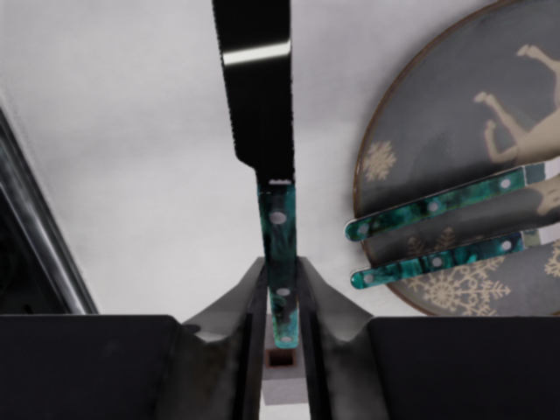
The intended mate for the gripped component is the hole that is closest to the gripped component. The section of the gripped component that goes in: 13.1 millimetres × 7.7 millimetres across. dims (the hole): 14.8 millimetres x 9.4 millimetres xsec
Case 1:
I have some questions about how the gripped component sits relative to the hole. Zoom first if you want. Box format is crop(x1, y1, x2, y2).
crop(240, 300, 340, 400)
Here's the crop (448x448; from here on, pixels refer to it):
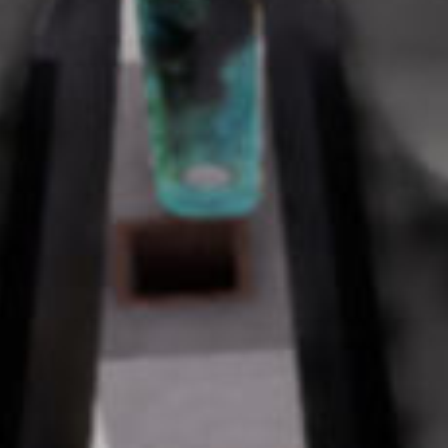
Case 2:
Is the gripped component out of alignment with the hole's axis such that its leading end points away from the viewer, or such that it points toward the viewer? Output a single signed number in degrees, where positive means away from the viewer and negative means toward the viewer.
1
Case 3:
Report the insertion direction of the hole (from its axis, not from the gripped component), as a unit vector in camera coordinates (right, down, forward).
[0.05, 0.72, 0.70]
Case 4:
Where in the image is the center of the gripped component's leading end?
(210, 191)
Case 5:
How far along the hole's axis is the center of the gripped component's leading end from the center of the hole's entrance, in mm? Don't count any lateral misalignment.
15.4 mm
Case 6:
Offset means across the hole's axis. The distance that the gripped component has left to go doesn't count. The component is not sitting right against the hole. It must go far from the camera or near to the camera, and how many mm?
Near to the camera, by 1.6 mm.
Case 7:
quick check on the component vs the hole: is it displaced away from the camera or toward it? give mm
away from the camera, 1.6 mm
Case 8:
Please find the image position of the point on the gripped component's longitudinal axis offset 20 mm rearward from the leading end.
(206, 116)
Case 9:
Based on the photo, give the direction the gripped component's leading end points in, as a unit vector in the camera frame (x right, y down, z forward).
[0.04, 0.71, 0.70]
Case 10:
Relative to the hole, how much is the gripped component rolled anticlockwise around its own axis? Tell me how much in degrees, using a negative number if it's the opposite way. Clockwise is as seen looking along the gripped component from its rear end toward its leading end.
-3
